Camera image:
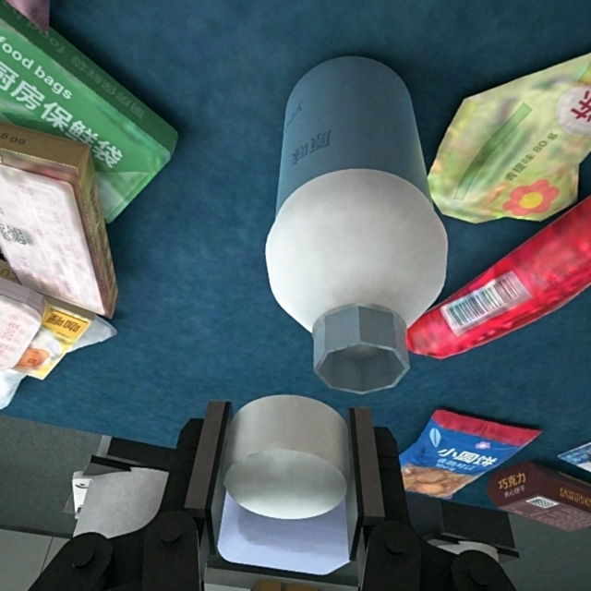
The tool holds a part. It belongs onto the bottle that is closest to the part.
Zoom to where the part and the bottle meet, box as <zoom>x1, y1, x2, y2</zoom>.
<zoom>160, 231, 520, 591</zoom>
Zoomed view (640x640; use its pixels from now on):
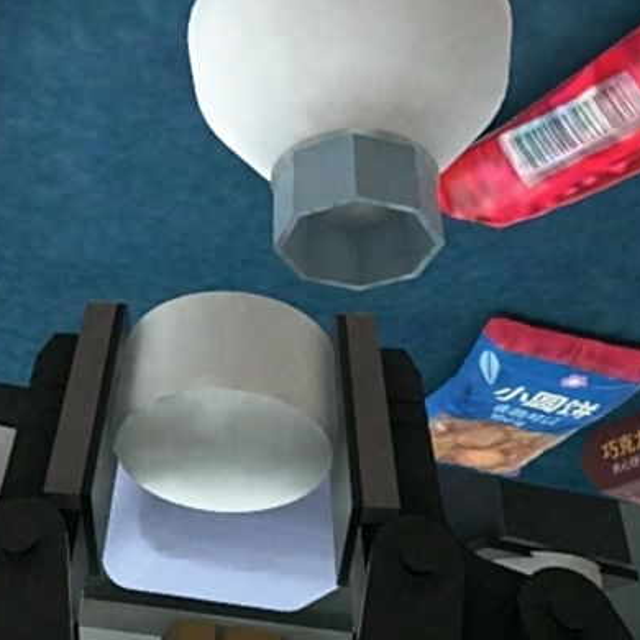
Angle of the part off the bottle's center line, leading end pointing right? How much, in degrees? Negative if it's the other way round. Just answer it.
0
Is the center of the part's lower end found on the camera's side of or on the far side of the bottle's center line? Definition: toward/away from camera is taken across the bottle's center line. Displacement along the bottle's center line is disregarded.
Far side
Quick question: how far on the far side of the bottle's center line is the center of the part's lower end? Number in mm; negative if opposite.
+6
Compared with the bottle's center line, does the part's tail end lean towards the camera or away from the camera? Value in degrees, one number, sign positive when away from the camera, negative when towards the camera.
-11
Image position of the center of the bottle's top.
x=357, y=246
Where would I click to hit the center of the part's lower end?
x=229, y=361
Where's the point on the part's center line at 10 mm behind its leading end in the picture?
x=226, y=412
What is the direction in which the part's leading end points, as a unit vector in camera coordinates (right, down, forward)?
[0.05, -0.61, 0.79]
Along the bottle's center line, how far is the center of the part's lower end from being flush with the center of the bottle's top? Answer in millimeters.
20 mm
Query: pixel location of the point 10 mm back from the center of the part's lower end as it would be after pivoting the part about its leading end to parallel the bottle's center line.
x=227, y=418
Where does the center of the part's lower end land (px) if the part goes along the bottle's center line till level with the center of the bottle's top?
x=235, y=261
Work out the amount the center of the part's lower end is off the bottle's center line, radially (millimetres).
23
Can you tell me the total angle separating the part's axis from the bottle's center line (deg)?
11
